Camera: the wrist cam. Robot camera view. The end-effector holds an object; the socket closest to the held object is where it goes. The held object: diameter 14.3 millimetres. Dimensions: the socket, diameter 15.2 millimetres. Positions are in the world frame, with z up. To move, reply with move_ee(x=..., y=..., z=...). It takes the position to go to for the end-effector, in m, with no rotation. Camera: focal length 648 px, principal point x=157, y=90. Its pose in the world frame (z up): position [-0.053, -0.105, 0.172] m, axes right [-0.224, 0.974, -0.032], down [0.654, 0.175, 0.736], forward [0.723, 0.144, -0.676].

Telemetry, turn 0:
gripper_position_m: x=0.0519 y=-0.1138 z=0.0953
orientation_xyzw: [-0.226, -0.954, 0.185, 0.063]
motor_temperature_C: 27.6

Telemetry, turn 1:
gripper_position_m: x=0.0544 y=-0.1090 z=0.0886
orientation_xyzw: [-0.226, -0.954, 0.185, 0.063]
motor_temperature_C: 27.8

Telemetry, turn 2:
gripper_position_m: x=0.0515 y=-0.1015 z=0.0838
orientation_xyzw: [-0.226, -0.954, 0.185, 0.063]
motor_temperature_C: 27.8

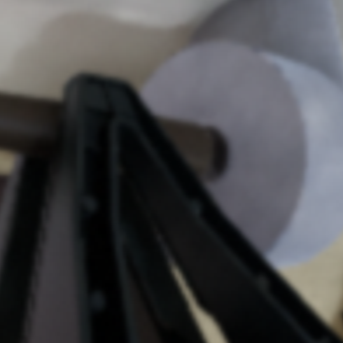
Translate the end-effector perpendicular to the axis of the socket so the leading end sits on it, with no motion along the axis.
move_ee(x=0.0551, y=-0.1049, z=0.0816)
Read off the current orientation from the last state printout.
[-0.226, -0.954, 0.185, 0.063]
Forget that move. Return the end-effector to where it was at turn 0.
move_ee(x=0.0519, y=-0.1138, z=0.0953)
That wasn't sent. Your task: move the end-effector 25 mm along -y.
move_ee(x=0.0515, y=-0.1265, z=0.0838)
